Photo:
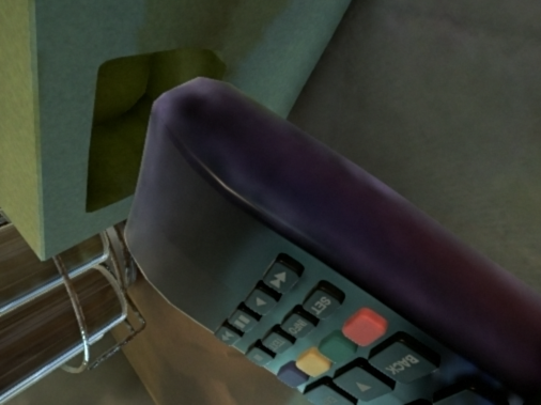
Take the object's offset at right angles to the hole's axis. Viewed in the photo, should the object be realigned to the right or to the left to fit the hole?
Right
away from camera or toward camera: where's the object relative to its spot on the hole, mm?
toward camera, 3.6 mm
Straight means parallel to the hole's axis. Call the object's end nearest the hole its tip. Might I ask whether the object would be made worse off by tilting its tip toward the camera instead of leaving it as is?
Yes
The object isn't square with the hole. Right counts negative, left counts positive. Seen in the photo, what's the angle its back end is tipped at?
-13°
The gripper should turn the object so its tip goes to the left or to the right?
So the tip goes to the right.
